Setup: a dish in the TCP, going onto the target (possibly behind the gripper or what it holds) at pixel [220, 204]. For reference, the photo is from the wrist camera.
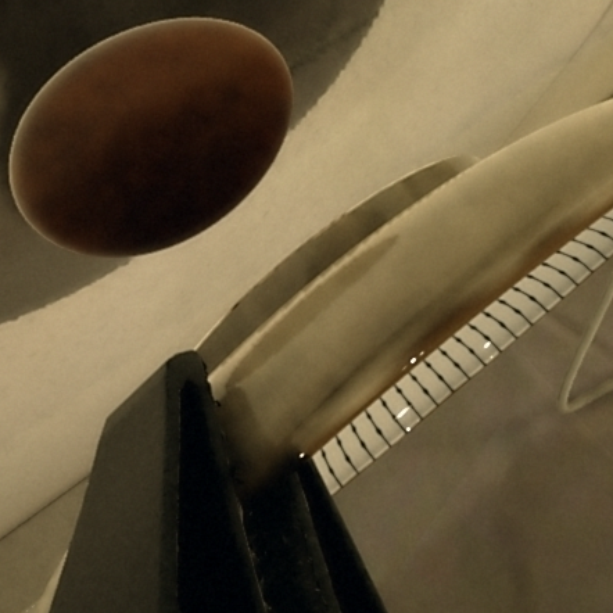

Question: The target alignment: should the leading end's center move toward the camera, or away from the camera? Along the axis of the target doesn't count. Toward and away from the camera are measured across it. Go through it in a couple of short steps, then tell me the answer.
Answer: Leading end at (324, 289), target at (220, 204)
Gap along the axis ≈ 21.8 mm
Pushed straight on, it lands at (262, 214)
Its miss has a component of 33.9 px away from the camera
Scale that way ≈ 1.49 px/mm
Offset = 33.9 / 1.49 = 22.8 mm
Answer: Toward
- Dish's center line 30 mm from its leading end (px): (415, 398)
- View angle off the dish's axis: 79°
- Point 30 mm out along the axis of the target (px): (315, 321)
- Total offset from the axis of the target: 23.3 mm
